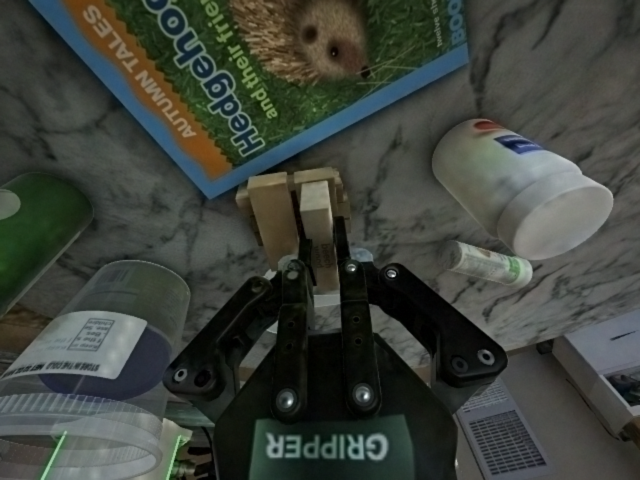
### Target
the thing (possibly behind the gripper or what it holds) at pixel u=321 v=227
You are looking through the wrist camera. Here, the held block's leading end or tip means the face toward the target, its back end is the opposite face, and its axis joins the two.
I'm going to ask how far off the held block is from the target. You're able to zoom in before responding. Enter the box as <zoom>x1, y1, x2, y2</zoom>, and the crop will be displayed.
<zoom>190, 100, 390, 300</zoom>
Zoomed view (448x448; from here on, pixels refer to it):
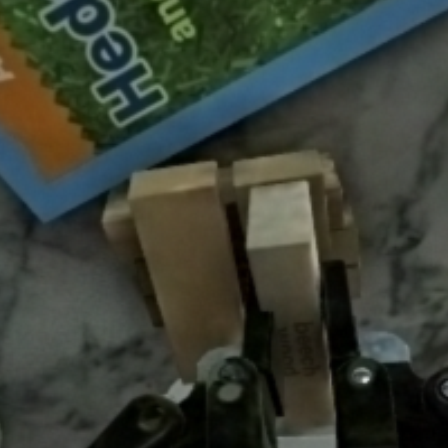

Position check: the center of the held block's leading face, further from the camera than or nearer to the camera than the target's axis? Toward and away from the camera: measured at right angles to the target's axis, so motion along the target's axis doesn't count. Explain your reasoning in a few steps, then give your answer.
Leading end at (296, 288), target at (294, 286)
Gap along the axis ≈ 6.7 mm
Pushed straight on, it lands at (294, 275)
Its miss has a component of 11.4 px nearer to the camera
Scale that way ≈ 2.57 px/mm
Offset = 11.4 / 2.57 = 4.4 mm
Final answer: nearer

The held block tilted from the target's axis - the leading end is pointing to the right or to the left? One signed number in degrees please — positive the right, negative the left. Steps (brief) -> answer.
Leading end at (296, 288)
20 mm back along its center line: (296, 336)
If it were straight, that would be at (304, 331)
The difference has a component of 8.3 px to the left
At about 3.62 px/mm, that's 8.3 / 3.62 = 2.3 mm
Its back end leans asin(2.3 / 20) = 7° that way, so its leading end points to the right
Final answer: 7

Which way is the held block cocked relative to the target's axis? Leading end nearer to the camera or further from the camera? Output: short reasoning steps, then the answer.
If it were straight, the held block would be seen about 38° from end-on
It's seen about 43° from end-on
Its back end leans 43 - 38 = 5° further from the camera, so its leading end points nearer to the camera
Final answer: nearer
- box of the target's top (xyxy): [231, 170, 344, 376]
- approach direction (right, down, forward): [-0.10, -0.64, 0.77]
